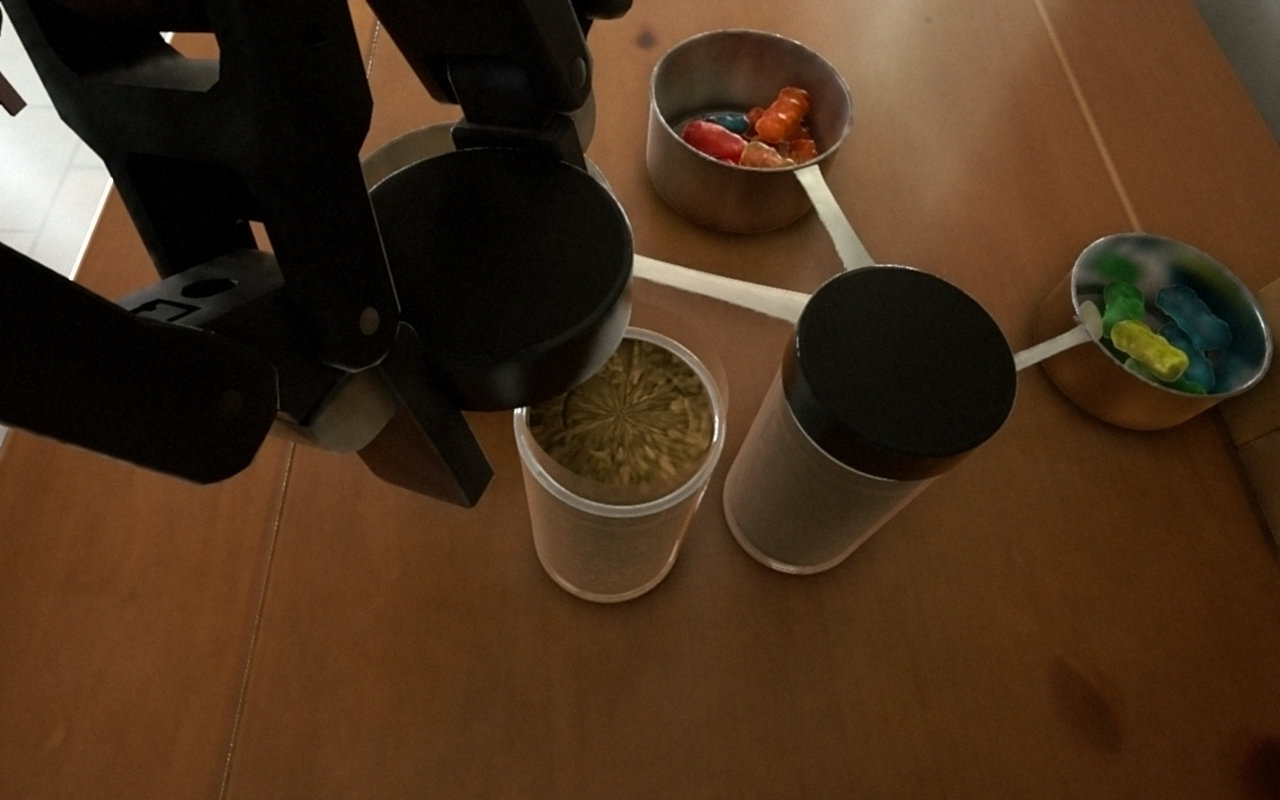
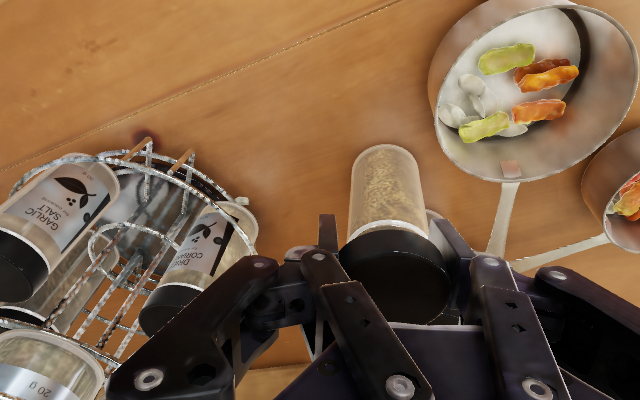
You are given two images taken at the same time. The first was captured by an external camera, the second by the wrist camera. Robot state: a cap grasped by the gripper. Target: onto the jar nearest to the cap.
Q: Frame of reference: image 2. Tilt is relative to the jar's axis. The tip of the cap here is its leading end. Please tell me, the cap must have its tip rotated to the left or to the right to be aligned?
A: To the right.

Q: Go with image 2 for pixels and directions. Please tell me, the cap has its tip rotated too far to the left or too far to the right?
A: Too far to the left.

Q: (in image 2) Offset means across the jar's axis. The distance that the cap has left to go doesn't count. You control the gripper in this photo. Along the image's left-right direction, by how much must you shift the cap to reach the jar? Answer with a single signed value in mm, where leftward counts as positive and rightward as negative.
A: -1.0 mm

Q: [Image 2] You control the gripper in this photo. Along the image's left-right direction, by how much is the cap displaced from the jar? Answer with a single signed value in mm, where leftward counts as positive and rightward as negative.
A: +1.0 mm

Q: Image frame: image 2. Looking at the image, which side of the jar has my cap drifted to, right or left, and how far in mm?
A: Left, 1.0 mm

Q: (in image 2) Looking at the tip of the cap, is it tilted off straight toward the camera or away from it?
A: Away

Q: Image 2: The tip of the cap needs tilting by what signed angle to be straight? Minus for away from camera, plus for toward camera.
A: +2.3°

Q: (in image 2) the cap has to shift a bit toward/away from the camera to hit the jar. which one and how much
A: away, 22.7 mm

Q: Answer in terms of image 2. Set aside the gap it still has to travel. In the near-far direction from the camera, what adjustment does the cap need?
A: Move it farther from the camera.
